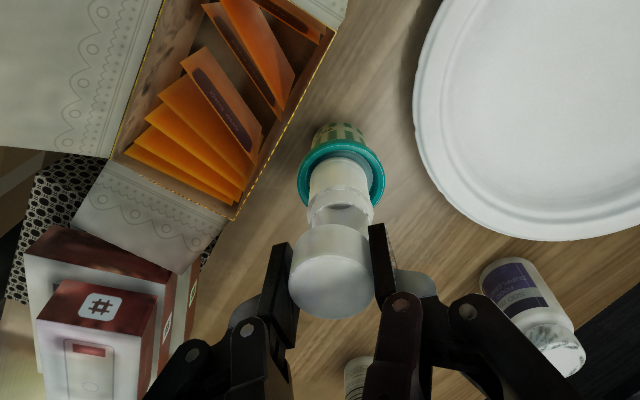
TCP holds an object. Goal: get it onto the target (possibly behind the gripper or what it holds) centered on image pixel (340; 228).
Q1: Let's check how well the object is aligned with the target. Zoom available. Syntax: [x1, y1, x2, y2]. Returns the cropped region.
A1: [250, 150, 420, 320]
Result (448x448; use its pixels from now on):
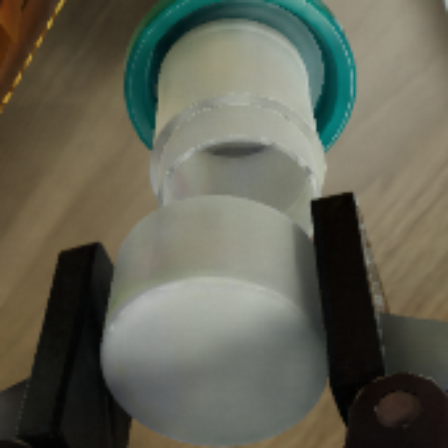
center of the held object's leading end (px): (219, 280)
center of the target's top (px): (238, 207)
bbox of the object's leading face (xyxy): [114, 194, 324, 358]
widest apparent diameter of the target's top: 164 px
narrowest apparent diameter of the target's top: 137 px
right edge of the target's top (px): (322, 206)
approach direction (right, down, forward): [0.02, -0.50, 0.86]
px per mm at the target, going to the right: 5.6
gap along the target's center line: 28 mm
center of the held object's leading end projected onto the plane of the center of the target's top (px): (218, 183)
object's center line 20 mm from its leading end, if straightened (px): (219, 370)

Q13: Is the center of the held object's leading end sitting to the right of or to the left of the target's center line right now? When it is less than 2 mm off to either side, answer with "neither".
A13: left

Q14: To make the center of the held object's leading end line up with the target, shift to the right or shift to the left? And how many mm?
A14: right, 3 mm

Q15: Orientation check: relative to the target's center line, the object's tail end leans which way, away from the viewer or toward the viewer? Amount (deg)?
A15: away, 1.6°

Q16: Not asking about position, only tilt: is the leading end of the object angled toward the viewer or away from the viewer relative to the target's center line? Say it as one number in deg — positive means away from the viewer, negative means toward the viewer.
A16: -1.6

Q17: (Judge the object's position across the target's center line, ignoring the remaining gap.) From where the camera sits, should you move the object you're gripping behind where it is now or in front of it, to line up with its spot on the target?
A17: Behind

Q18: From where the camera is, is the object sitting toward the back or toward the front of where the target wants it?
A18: front

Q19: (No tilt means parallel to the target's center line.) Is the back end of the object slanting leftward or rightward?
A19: It slants leftward.
